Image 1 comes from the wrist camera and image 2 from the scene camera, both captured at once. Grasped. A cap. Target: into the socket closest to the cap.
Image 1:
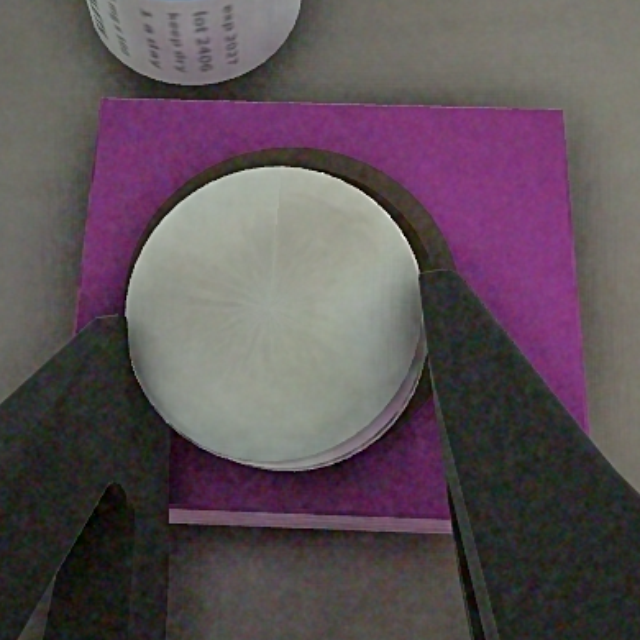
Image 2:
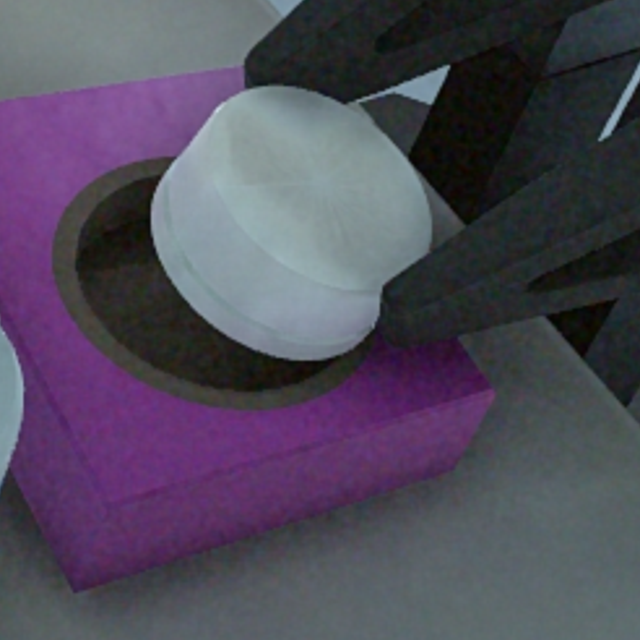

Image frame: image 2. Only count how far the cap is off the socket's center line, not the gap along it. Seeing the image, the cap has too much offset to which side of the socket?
The right
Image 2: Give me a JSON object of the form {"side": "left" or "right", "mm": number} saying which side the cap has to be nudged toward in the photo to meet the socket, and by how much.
{"side": "left", "mm": 3.8}
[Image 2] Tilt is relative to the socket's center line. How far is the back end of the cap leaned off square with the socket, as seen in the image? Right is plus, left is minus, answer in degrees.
11.9°
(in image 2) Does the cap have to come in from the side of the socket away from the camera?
Yes
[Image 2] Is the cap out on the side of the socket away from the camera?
Yes
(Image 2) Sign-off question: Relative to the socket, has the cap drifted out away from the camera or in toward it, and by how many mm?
Out away from the camera, 3.4 mm
